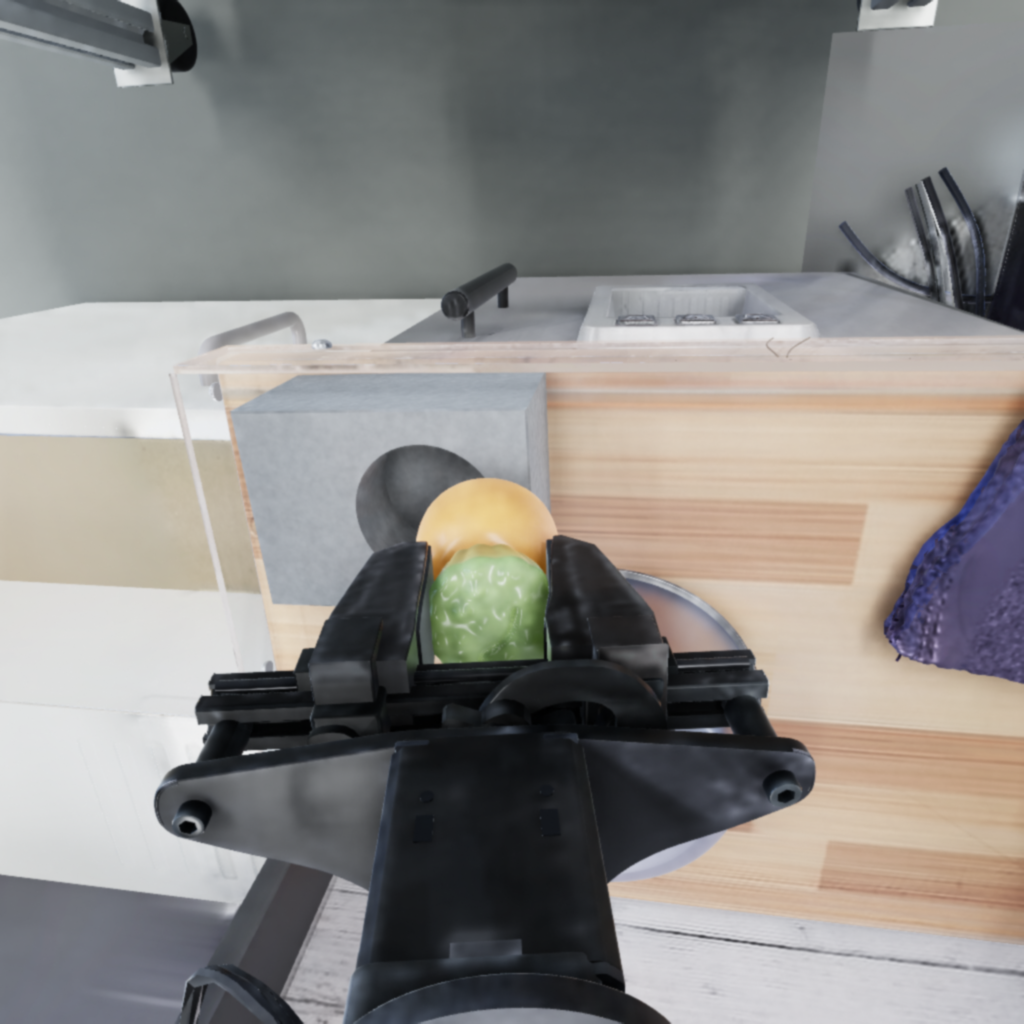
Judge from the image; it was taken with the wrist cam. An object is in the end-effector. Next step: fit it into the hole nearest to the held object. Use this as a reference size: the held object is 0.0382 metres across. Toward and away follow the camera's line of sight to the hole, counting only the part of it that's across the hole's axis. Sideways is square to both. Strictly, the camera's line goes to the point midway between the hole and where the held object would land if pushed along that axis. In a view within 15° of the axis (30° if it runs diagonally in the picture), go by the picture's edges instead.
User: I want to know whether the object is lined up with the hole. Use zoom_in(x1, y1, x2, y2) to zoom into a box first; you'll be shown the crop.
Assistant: zoom_in(150, 310, 640, 800)
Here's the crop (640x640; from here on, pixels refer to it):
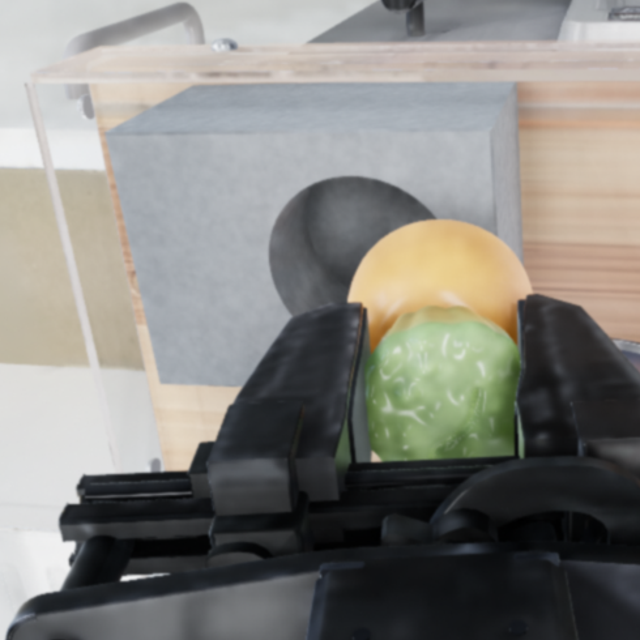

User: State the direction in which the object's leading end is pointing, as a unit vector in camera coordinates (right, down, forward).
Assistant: [-0.04, -0.40, 0.92]

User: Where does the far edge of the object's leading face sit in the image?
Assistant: (402, 373)

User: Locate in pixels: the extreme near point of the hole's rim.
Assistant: (401, 188)

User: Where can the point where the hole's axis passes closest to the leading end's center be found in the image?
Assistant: (344, 295)

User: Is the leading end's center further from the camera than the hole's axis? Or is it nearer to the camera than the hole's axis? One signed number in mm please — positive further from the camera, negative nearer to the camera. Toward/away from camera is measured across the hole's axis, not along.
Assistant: -9.4

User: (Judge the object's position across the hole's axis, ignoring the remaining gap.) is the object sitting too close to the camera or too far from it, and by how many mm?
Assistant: too close to the camera, 9.4 mm

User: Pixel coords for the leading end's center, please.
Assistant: (440, 301)

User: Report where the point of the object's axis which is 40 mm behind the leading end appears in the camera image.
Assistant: (442, 405)

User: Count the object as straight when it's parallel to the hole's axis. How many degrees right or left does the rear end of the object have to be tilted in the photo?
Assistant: 9° left.

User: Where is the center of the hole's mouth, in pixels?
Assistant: (360, 269)

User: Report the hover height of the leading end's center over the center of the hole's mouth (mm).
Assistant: 13.5 mm

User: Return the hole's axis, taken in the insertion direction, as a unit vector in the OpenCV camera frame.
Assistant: [0.15, -0.40, 0.90]

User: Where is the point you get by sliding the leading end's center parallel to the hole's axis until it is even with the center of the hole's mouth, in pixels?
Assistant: (452, 274)

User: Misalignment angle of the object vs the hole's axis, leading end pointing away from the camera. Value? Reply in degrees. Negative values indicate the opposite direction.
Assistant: 6

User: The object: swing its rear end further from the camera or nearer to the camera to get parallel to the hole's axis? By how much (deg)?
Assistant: Further, 6 deg
